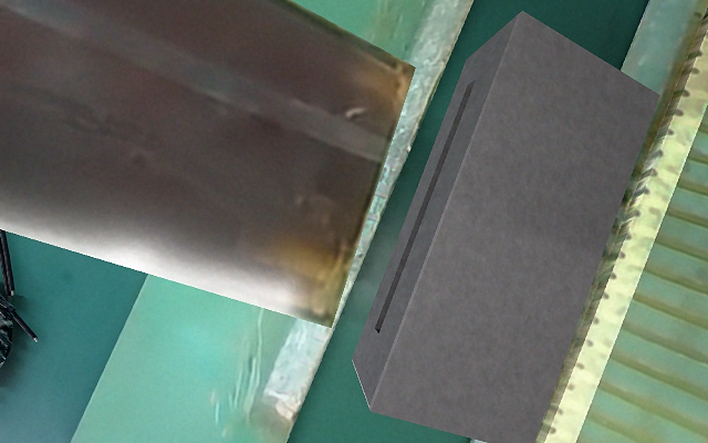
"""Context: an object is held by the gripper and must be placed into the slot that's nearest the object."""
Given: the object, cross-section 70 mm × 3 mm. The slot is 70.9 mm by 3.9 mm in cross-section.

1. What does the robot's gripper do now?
Turn the object 10 degrees clockwise, as seen from its tail end. Move the object 0.08 cm up in the image and 0.16 cm away from the camera. Then guide it straight in.
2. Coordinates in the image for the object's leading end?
x=376, y=187
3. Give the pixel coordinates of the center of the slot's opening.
x=424, y=204
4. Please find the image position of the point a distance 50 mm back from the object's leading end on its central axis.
x=168, y=99
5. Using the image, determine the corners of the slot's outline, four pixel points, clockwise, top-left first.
x=467, y=84, x=476, y=78, x=378, y=334, x=374, y=328
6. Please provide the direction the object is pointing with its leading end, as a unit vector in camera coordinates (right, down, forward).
[0.91, 0.35, 0.22]
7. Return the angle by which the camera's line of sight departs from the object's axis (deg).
76 degrees
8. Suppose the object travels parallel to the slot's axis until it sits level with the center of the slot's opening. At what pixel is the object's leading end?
x=425, y=208
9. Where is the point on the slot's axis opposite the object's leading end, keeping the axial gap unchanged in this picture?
x=376, y=184
